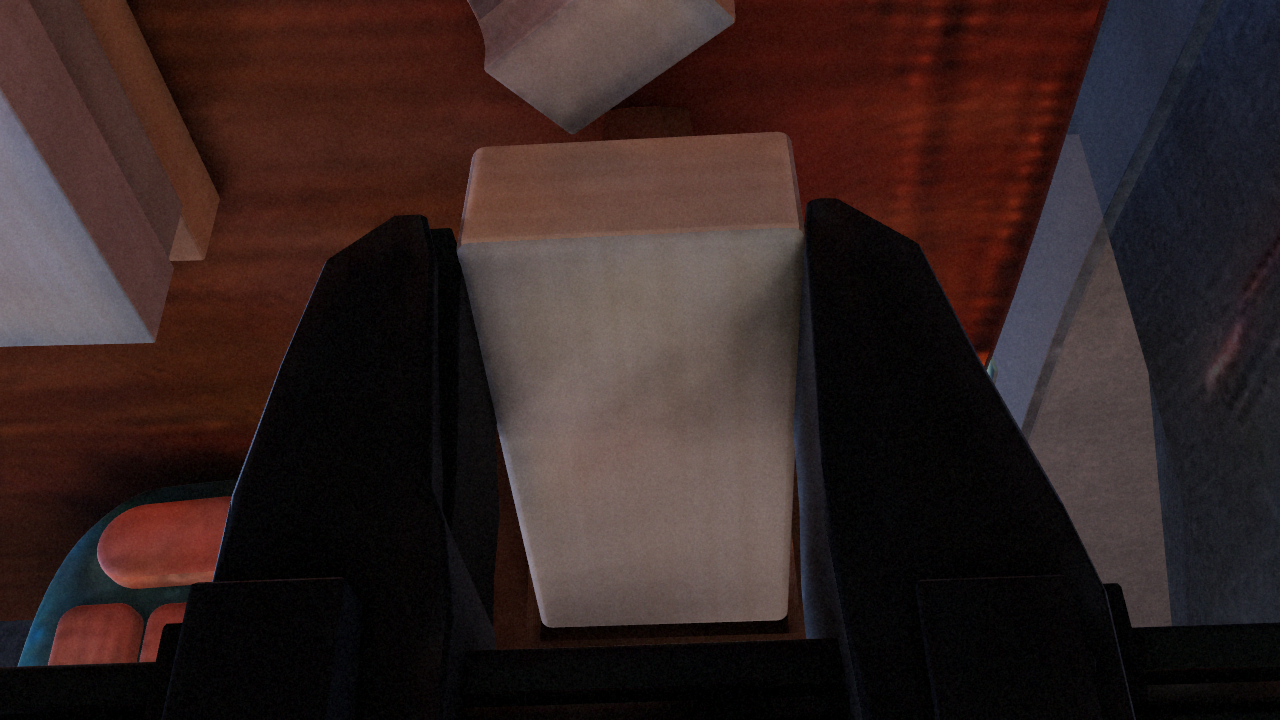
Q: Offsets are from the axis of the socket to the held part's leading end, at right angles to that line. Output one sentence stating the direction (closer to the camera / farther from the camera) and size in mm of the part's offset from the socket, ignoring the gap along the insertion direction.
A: The part is 2.4 mm closer to the camera.

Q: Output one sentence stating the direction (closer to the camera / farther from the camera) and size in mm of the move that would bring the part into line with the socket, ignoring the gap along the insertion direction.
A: Move it 2.4 mm farther from the camera.

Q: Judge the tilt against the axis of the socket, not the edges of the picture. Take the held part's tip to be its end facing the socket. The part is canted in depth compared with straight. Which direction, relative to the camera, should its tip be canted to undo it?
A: Away from the camera
